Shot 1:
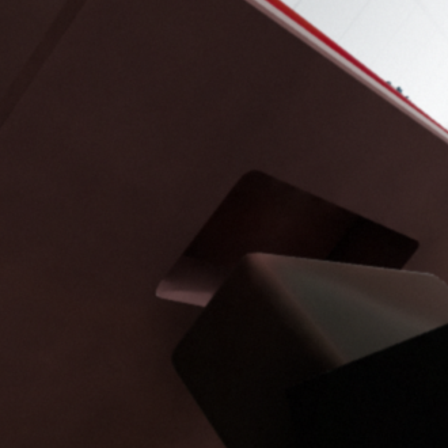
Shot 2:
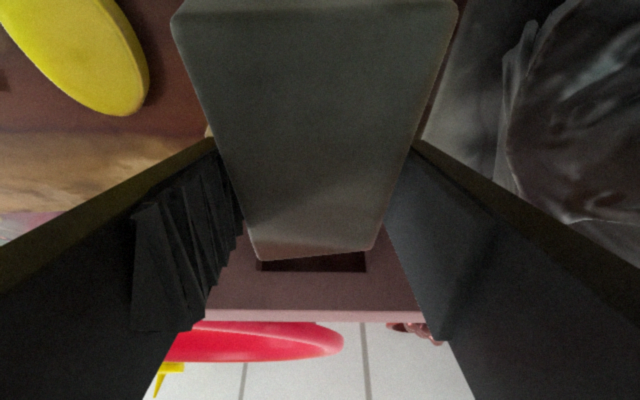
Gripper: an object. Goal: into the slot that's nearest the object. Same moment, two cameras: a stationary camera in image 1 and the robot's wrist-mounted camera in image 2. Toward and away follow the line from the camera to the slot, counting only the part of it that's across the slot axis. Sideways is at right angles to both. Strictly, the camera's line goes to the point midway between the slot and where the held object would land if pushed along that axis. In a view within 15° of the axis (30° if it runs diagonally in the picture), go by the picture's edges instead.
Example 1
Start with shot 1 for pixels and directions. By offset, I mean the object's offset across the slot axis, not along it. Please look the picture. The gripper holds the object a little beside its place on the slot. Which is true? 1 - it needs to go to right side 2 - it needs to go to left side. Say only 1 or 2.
1
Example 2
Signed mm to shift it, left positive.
-3.0 mm
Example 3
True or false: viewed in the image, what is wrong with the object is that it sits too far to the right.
False
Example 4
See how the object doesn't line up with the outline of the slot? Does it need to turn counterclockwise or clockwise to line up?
clockwise
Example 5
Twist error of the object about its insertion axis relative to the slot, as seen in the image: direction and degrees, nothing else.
counterclockwise 7.0°
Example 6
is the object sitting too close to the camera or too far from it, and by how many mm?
too far from the camera, 0.8 mm
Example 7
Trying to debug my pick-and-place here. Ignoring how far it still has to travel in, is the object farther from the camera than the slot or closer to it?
Farther
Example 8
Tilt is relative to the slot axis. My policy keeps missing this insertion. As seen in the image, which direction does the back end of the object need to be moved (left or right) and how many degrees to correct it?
Right, 2.9 degrees
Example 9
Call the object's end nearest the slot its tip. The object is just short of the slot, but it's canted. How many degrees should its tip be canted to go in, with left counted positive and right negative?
+2.9°
